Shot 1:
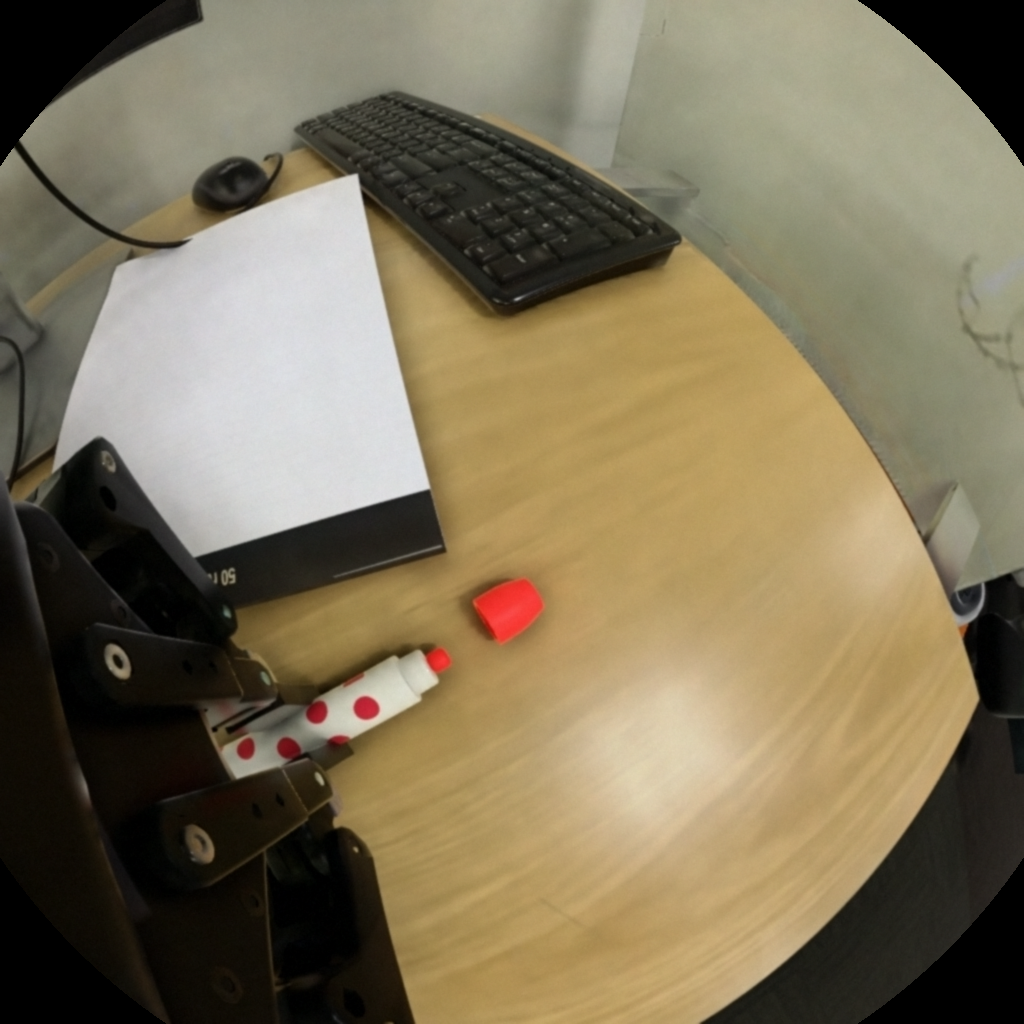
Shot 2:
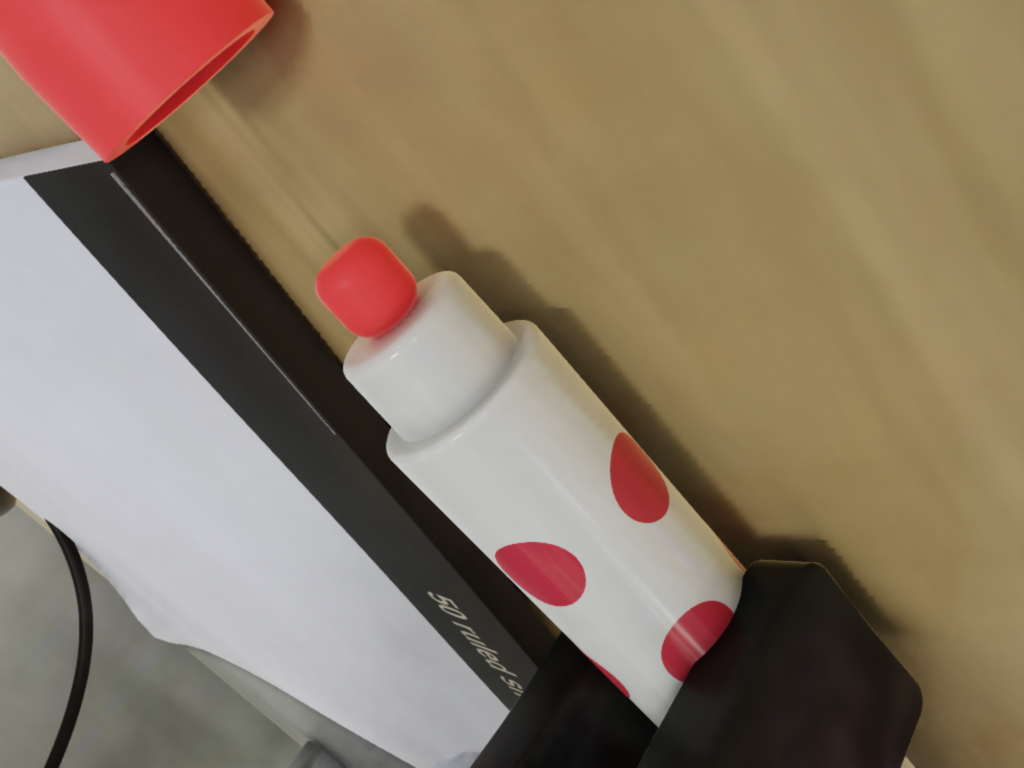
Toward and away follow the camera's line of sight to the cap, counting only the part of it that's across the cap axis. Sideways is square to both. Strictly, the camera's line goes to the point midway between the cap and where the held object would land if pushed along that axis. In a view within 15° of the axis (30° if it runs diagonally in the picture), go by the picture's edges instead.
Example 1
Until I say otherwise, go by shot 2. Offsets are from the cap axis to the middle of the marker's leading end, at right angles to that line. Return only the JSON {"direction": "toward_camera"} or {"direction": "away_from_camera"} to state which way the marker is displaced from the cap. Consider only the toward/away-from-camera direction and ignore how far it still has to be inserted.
{"direction": "toward_camera"}
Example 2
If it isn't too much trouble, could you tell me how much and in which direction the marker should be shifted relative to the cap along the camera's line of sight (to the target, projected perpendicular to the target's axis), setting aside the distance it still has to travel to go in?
3.1 mm away from the camera
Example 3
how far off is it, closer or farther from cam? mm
closer, 3.1 mm
